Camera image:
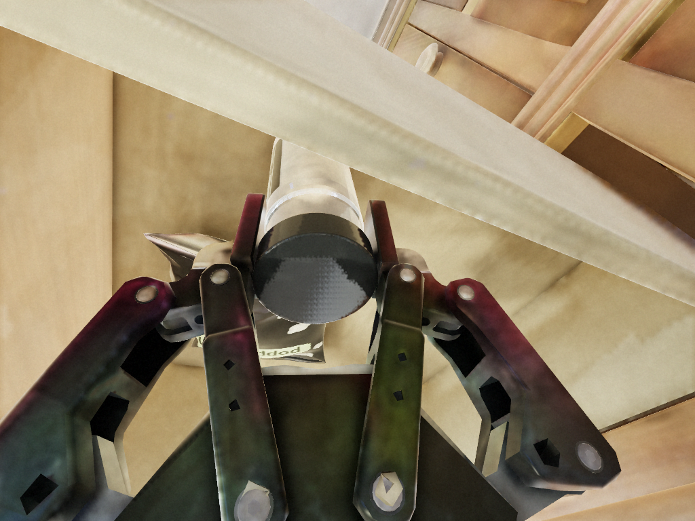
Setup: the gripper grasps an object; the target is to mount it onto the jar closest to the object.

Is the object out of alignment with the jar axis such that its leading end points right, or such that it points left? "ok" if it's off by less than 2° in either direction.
ok

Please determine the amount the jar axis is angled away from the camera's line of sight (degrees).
42.0°

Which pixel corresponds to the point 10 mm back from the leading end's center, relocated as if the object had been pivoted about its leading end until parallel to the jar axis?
(316, 281)

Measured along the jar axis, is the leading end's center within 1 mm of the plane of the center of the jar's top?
no

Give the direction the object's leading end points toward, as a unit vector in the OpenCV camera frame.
[-0.11, -0.64, 0.76]

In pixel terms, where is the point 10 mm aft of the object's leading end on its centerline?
(316, 280)

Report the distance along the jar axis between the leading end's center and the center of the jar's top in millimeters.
5.2 mm

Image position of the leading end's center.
(315, 262)

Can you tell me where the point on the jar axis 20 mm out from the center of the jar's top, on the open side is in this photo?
(317, 291)

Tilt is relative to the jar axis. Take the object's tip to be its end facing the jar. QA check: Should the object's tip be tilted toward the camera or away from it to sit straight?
The tip should be tilted 3.5° toward the camera.

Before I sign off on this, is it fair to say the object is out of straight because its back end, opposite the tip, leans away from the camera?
No

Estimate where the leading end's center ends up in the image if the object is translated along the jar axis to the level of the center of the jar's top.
(315, 253)
